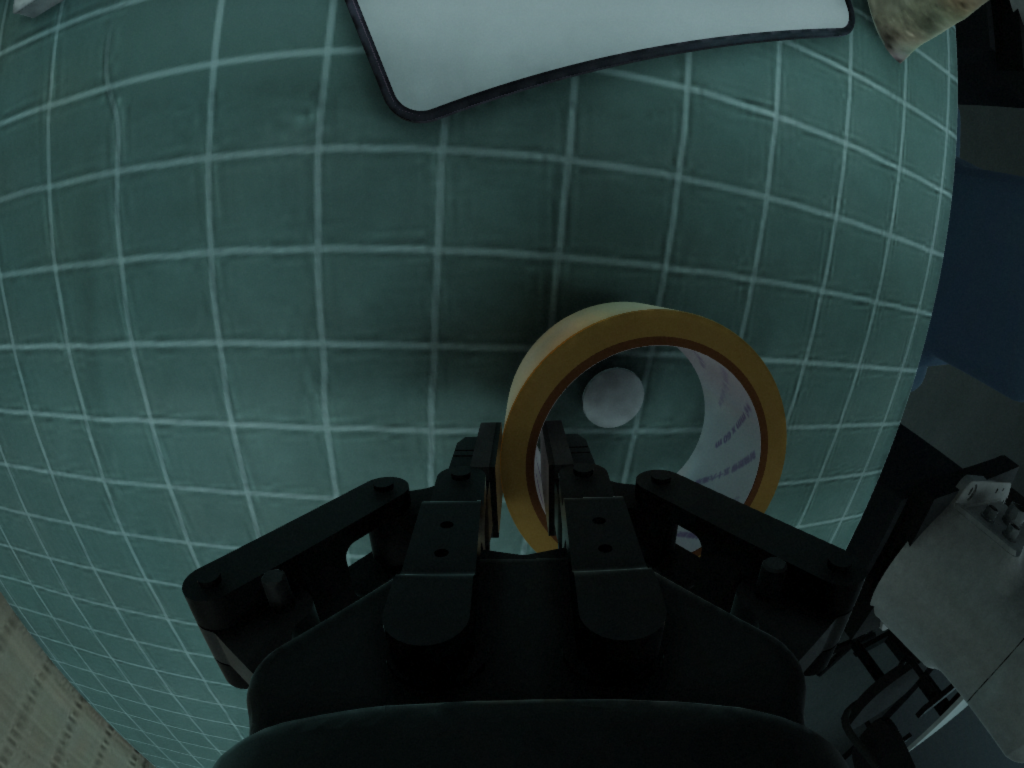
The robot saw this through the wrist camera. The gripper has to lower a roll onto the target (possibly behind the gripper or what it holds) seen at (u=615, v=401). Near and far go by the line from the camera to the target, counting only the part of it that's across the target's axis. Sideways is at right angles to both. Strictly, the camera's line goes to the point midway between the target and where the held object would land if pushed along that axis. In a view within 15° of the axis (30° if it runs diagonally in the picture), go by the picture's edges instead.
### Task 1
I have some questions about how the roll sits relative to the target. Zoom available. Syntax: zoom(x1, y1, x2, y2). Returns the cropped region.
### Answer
zoom(440, 230, 760, 550)
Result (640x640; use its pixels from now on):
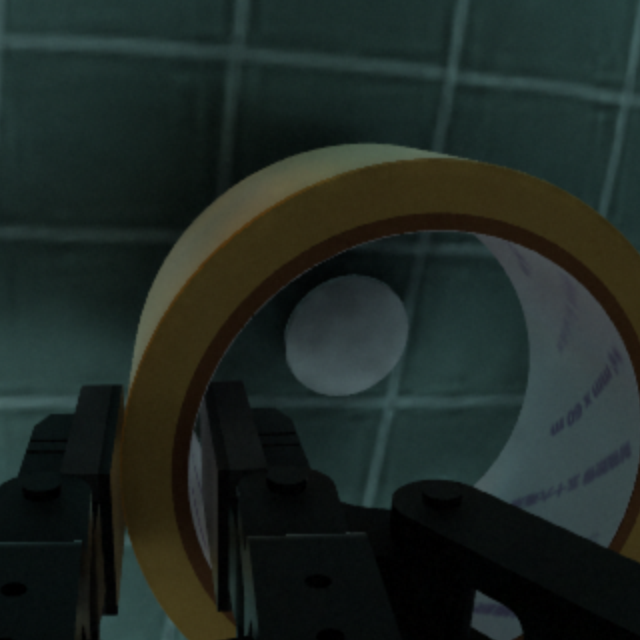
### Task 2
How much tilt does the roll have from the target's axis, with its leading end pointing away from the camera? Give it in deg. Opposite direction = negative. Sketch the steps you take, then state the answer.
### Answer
Leading end at (362, 374)
50 mm back along its center line: (421, 460)
If it were straight, that would be at (461, 514)
The difference has a component of 59.3 px closer to the camera
At about 4.48 px/mm, that's 59.3 / 4.48 = 13.2 mm
Its tail end leans asin(13.2 / 50) = 15° that way, so its leading end points farther from the camera
So: 15
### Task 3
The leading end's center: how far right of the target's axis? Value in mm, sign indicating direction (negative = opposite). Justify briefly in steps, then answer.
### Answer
Leading end at (362, 374), target at (351, 342)
Gap along the axis ≈ 12.7 mm
Pushed straight on, it lands at (343, 347)
Its miss has a component of 10.0 px left
Scale that way ≈ 4.59 px/mm
Offset = 10.0 / 4.59 = 2.2 mm
So: -2.2
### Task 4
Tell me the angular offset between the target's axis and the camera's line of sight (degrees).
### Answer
33
